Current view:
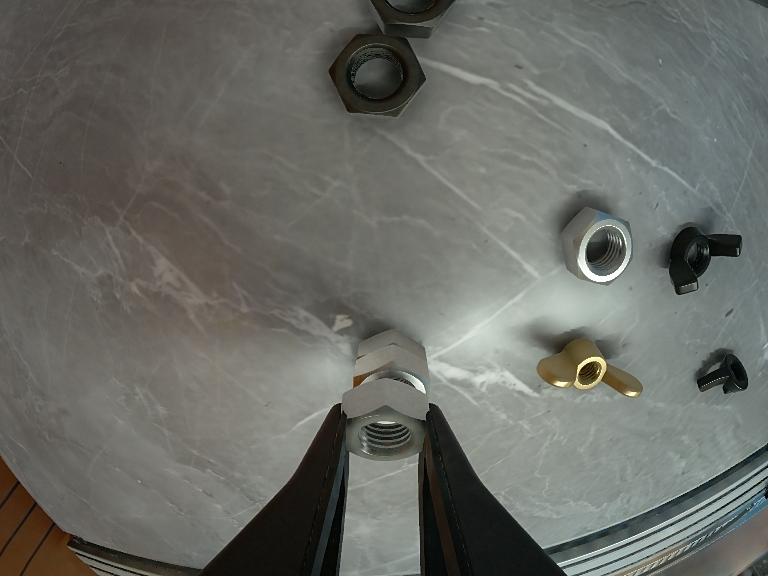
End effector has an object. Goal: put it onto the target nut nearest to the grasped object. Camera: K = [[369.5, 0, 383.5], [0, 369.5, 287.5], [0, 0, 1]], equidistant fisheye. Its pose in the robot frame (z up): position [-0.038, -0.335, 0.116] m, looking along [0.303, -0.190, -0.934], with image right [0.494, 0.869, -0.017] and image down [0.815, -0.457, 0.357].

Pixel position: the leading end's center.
(384, 406)

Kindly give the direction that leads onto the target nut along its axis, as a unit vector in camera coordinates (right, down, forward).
[0.02, -0.36, 0.93]

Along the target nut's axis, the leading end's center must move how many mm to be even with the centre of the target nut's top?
6.6 mm

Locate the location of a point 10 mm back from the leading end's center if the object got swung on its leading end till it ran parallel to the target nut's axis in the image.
(384, 429)

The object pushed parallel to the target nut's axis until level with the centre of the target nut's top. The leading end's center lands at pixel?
(385, 392)

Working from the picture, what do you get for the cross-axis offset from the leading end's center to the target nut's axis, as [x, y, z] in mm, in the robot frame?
[3.0, 0.3, 0.0]

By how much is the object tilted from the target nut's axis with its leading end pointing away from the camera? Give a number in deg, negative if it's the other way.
-11

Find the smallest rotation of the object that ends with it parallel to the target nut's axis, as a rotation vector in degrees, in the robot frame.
[-5, -10, 0]

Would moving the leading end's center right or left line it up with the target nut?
right

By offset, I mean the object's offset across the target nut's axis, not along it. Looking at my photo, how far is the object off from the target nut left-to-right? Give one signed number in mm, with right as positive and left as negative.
-1.7 mm

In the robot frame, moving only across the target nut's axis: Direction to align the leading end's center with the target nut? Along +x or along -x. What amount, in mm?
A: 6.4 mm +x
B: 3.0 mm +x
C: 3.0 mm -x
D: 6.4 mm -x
B

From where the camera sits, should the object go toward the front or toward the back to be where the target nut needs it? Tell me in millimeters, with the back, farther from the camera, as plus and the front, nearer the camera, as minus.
+2.5 mm

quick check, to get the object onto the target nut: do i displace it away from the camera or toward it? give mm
away from the camera, 2.5 mm
